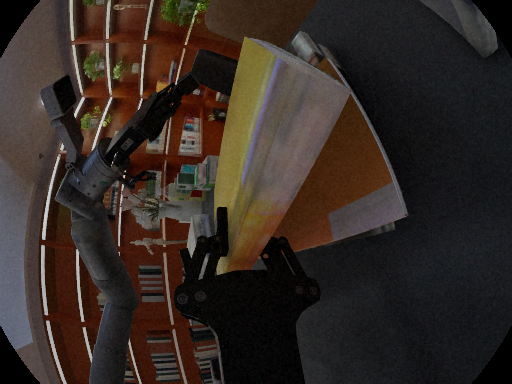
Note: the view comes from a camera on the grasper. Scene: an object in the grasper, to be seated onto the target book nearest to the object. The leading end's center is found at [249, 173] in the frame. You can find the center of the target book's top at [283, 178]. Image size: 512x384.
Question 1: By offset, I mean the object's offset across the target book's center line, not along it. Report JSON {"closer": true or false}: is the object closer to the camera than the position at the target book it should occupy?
{"closer": true}

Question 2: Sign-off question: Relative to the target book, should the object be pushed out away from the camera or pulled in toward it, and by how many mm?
Out away from the camera, 14 mm

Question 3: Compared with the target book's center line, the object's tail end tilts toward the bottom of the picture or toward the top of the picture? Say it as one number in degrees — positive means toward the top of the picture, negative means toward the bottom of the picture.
0

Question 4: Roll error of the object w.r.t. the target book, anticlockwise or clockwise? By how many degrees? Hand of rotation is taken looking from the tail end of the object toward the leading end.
anticlockwise, 19°

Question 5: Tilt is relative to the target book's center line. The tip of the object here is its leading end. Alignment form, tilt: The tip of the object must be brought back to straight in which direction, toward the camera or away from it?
The tip must be brought back 10° away from the camera.

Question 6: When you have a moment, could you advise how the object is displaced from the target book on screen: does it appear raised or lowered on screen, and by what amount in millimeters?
Raised, 2 mm
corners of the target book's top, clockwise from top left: [325, 55], [405, 216], [251, 261], [239, 166]
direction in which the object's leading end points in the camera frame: [0.96, 0.06, 0.28]
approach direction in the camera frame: [0.90, 0.04, 0.44]
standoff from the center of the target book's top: 46 mm
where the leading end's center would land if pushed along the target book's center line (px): [291, 177]
